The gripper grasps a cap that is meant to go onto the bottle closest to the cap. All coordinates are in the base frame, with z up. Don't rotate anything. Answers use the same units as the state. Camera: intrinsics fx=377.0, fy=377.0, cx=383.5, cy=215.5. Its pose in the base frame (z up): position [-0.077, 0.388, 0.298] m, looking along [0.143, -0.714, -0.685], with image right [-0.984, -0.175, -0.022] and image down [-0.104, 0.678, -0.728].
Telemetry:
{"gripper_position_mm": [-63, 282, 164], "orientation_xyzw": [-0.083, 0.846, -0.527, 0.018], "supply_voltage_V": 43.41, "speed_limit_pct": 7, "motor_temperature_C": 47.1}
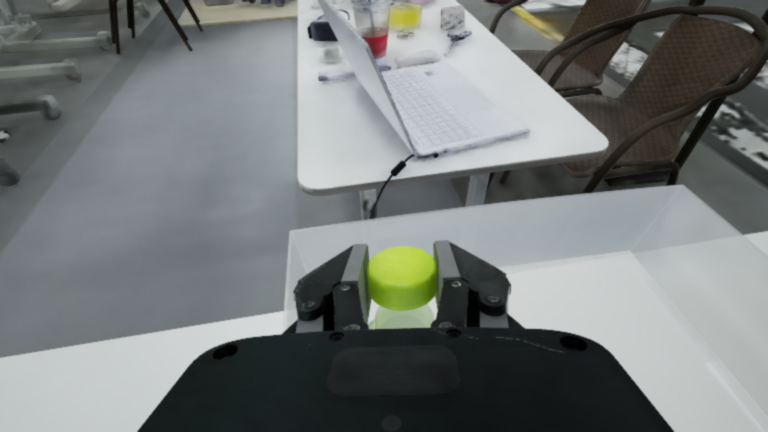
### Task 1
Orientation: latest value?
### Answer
[-0.083, 0.846, -0.527, 0.018]

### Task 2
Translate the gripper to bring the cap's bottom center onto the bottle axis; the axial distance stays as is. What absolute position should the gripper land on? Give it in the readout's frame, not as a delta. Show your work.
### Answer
Now at [-63, 282, 164]
Move by [-3, 11, 0]
x: -63 - 3 = -66
y: 282 + 11 = 293
z: 164 + 0 = 164
So: [-66, 293, 164]
